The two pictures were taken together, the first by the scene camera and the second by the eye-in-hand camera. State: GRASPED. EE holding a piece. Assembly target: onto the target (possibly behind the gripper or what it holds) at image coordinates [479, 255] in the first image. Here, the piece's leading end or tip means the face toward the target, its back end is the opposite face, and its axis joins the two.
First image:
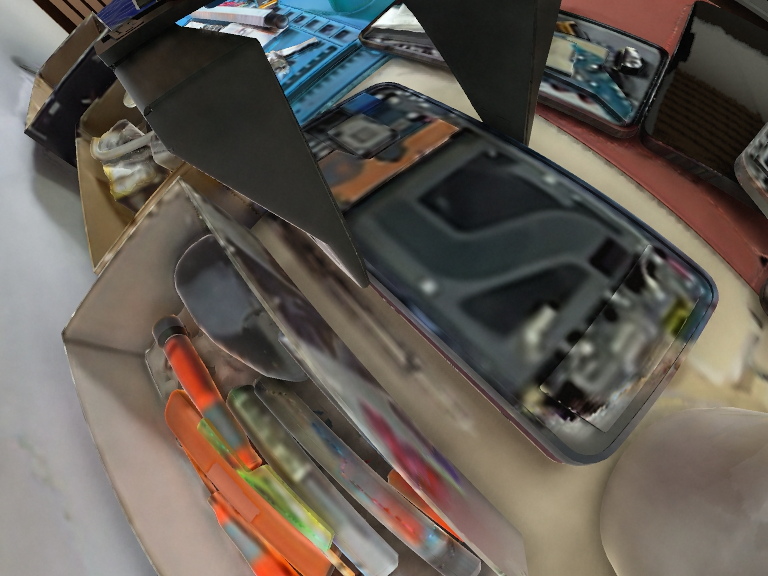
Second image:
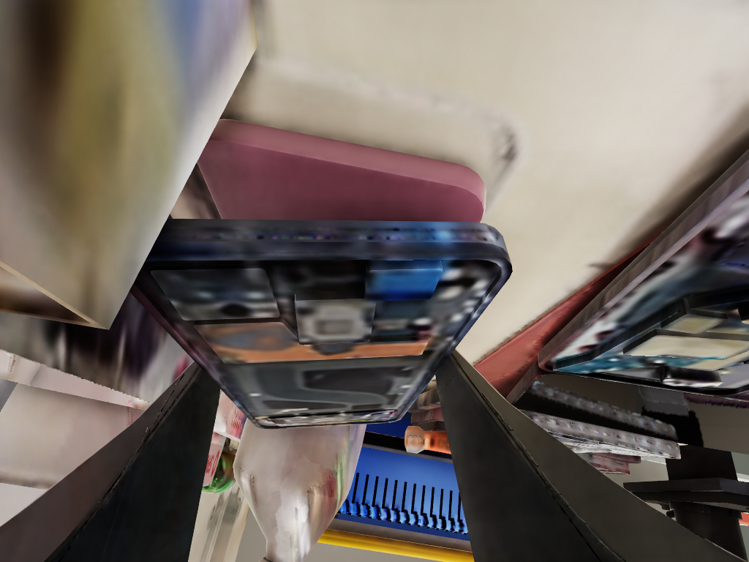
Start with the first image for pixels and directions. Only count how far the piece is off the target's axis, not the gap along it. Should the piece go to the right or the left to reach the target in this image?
The right

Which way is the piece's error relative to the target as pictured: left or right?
Left

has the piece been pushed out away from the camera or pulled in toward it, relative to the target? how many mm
pushed out away from the camera, 4.1 mm

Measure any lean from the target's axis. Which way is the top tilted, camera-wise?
Away from the camera.

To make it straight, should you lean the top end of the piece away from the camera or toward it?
toward

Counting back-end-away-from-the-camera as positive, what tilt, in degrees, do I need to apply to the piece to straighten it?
-11 degrees

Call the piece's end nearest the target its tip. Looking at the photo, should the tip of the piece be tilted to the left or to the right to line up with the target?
To the right.
